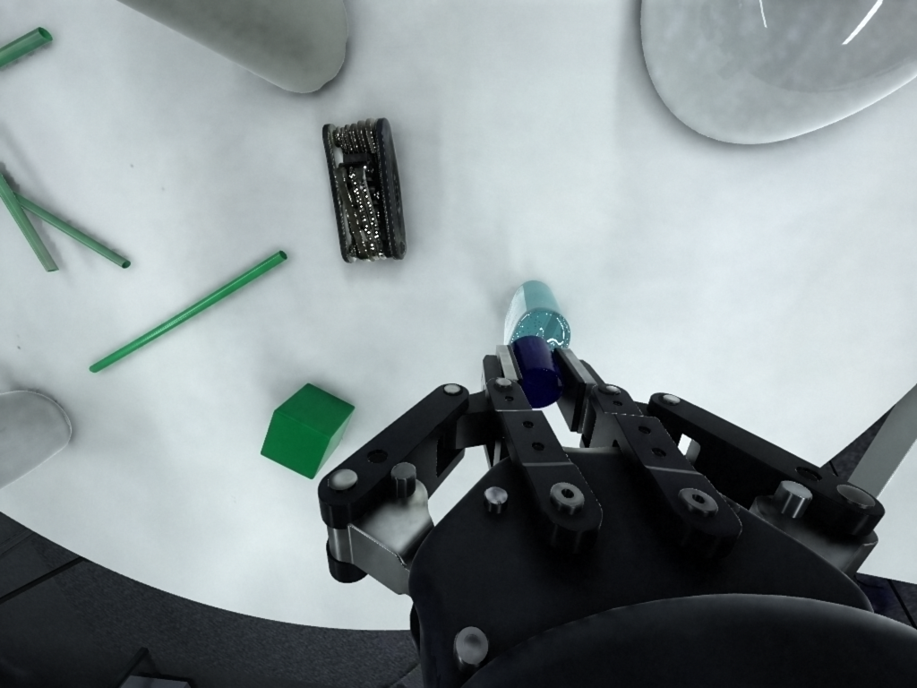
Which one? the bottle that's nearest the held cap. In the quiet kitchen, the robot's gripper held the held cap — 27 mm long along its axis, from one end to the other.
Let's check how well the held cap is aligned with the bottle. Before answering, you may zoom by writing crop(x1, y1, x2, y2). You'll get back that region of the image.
crop(480, 300, 600, 420)
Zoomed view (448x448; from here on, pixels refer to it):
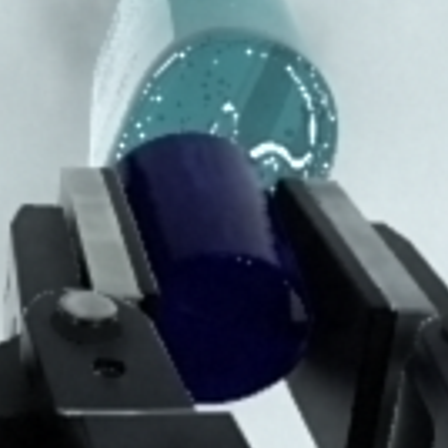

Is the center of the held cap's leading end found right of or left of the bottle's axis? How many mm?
left, 4 mm

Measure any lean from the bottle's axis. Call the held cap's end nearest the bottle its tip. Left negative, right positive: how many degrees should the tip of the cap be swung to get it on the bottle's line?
3°

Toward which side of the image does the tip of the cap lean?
Left

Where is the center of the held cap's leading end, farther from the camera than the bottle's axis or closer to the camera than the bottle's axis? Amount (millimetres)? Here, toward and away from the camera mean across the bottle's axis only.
closer, 7 mm

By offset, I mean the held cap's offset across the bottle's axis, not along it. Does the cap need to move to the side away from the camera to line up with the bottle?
Yes

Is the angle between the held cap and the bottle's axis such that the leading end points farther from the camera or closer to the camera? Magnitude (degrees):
closer, 14°

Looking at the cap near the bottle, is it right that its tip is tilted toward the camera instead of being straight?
Yes

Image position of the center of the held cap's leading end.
(183, 201)

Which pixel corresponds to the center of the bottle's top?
(209, 202)

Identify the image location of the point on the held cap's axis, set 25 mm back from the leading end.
(210, 325)

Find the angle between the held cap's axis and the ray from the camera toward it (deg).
36°

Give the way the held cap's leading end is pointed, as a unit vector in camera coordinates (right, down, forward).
[0.04, -0.55, 0.83]

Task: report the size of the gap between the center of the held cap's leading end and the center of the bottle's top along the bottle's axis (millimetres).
16 mm

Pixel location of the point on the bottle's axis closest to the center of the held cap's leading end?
(217, 245)

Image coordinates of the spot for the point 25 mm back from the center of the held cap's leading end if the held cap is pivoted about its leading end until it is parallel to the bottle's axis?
(193, 282)

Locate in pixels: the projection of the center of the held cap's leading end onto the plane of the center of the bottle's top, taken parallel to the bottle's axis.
(178, 160)
